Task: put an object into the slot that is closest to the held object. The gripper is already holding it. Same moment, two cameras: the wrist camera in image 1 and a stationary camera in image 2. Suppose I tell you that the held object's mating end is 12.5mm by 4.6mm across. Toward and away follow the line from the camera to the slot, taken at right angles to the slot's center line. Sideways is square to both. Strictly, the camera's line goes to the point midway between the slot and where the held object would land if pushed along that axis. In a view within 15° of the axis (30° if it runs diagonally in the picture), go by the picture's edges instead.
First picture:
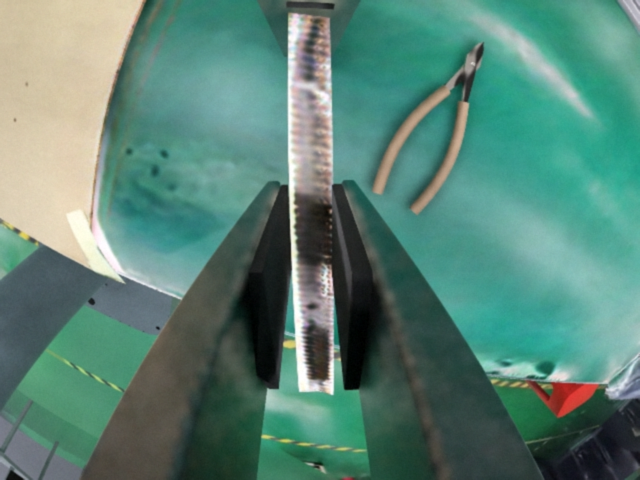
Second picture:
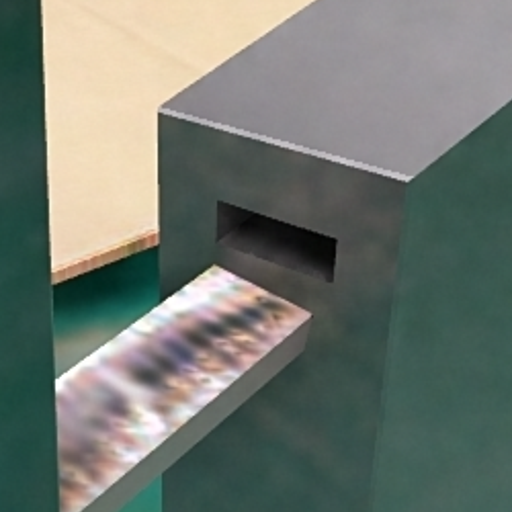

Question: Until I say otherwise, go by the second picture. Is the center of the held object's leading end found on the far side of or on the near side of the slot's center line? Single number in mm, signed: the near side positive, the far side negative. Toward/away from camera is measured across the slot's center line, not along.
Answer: -6.2
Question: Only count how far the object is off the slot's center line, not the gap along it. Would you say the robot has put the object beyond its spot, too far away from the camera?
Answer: Yes
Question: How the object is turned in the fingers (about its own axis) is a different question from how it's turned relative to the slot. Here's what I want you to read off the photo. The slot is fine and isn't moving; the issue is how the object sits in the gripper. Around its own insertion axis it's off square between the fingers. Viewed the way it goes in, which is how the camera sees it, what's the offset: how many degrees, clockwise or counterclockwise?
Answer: 6 degrees clockwise
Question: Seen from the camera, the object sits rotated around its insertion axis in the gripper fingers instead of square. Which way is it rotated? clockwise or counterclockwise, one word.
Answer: clockwise
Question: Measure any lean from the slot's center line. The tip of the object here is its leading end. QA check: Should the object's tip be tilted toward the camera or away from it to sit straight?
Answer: The tip should be tilted 7° toward the camera.
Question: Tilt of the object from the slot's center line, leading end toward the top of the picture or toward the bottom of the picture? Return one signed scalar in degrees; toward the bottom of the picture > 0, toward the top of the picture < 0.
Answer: 1
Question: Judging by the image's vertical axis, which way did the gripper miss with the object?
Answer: Down
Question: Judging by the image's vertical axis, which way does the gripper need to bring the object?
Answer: Up
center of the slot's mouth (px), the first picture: [309, 5]
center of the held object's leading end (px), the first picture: [308, 15]
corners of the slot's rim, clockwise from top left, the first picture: [284, 1], [335, 3], [333, 9], [286, 7]
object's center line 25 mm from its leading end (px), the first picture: [308, 92]
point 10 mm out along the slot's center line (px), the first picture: [307, 37]
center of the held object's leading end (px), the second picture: [262, 303]
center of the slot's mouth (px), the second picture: [273, 241]
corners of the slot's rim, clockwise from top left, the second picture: [216, 199], [337, 239], [333, 284], [215, 242]
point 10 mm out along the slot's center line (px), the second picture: [211, 288]
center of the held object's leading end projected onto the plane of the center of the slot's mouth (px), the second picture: [268, 299]
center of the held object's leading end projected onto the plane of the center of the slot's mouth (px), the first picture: [308, 12]
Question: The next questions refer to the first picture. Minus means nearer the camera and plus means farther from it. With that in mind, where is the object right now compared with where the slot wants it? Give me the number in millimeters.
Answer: +7.5 mm
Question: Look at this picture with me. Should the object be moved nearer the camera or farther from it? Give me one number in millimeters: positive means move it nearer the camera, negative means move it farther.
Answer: +7.5 mm
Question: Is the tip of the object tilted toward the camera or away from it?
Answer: away
